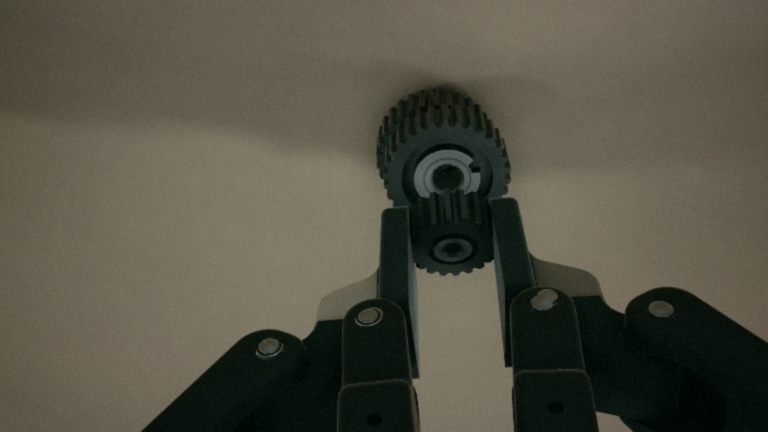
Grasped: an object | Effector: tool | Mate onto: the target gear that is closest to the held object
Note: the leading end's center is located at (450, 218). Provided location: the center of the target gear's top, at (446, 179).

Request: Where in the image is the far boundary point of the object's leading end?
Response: (452, 245)

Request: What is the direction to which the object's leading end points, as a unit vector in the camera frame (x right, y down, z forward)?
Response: [-0.02, -0.77, 0.64]

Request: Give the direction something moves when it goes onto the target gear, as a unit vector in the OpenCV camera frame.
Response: [0.02, -0.53, 0.85]

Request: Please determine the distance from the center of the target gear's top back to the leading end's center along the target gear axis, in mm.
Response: 13.4 mm

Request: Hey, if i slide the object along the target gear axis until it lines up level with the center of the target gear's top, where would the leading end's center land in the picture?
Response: (447, 190)

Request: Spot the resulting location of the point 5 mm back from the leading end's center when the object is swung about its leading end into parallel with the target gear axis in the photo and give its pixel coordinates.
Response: (451, 229)

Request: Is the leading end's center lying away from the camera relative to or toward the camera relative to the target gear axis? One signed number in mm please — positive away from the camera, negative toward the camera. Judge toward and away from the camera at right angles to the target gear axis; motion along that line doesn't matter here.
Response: +3.4

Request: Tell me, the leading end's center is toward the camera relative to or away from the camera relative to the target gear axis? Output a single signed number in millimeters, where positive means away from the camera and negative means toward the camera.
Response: +3.4

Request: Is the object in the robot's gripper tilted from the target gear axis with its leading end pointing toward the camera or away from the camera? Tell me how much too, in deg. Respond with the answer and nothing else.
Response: Toward, 19°

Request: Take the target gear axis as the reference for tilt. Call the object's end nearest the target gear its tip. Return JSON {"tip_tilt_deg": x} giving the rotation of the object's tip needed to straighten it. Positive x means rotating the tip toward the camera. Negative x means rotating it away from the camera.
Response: {"tip_tilt_deg": -19}

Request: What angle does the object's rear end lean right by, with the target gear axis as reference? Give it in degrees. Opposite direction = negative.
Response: 0

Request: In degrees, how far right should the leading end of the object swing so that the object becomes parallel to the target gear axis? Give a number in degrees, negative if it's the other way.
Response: 0
